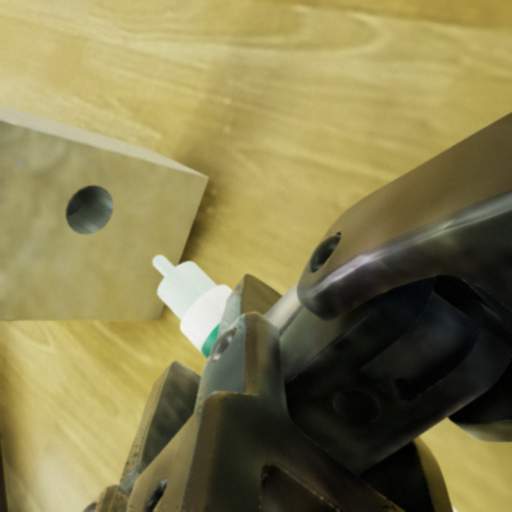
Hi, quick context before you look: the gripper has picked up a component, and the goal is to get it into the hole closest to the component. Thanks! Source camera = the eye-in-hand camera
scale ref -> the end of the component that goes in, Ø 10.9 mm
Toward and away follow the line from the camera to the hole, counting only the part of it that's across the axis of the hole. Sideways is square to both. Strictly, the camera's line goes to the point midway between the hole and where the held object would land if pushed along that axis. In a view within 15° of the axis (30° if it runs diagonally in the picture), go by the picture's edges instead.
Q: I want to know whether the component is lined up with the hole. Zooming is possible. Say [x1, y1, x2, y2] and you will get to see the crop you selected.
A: [0, 130, 230, 360]
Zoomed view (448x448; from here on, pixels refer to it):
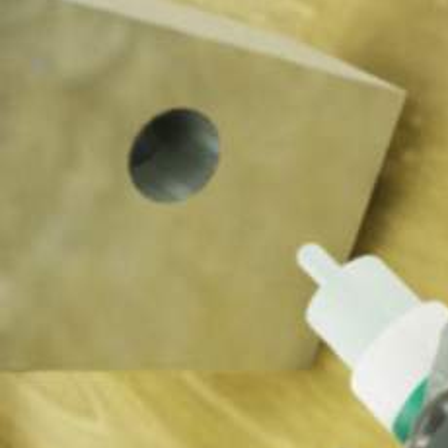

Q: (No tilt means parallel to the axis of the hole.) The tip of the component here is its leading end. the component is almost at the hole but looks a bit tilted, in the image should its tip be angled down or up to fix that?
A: its tip should be angled down.

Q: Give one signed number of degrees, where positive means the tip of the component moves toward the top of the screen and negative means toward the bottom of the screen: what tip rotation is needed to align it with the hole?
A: -10

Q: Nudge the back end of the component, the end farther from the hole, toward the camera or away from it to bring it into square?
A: Toward the camera

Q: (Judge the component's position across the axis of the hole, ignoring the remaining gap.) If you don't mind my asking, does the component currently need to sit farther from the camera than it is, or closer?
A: closer

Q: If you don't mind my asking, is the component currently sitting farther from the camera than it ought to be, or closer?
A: farther

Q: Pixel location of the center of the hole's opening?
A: (175, 156)

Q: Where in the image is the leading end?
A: (302, 248)

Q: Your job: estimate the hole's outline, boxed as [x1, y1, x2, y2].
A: [128, 107, 220, 203]

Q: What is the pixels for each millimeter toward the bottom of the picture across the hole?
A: 7.5

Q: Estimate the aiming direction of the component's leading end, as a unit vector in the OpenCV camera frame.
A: [-0.68, -0.64, 0.35]

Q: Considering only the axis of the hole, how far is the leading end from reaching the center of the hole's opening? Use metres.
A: 0.0281 m

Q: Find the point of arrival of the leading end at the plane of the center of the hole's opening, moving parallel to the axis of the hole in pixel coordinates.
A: (184, 167)
